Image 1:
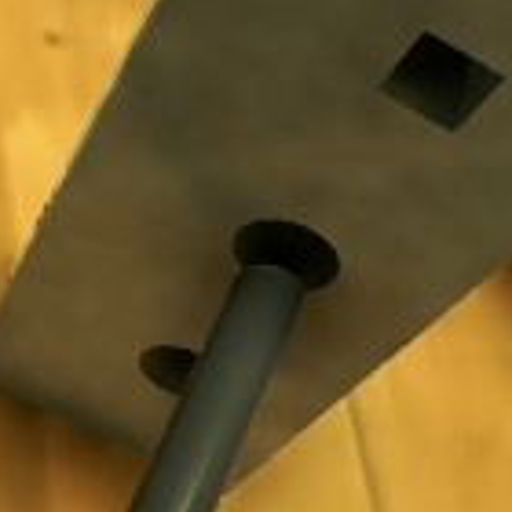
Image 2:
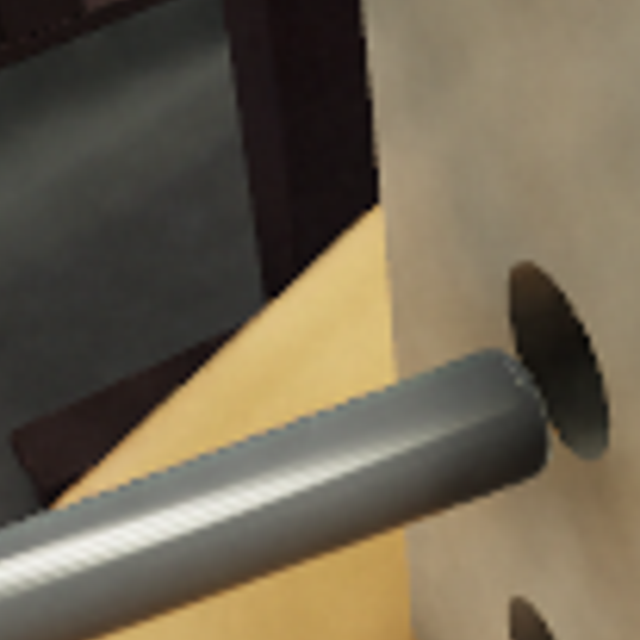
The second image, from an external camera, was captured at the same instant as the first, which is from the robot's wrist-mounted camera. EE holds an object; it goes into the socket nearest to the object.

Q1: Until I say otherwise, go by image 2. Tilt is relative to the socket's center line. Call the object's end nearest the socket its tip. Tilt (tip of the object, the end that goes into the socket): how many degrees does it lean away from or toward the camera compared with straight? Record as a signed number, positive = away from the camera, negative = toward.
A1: -5°
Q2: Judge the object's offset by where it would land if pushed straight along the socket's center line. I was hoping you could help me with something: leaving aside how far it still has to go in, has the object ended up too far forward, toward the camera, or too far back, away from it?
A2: back
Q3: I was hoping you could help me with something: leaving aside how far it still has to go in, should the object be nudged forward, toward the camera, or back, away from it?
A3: forward
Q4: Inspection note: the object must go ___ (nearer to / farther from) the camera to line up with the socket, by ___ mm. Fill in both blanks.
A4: Nearer to, 2.3 mm
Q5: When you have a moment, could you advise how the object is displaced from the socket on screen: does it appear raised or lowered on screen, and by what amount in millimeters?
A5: Lowered, 2.5 mm
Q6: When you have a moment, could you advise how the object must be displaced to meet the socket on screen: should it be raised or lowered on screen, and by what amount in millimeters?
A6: Raised, 2.5 mm
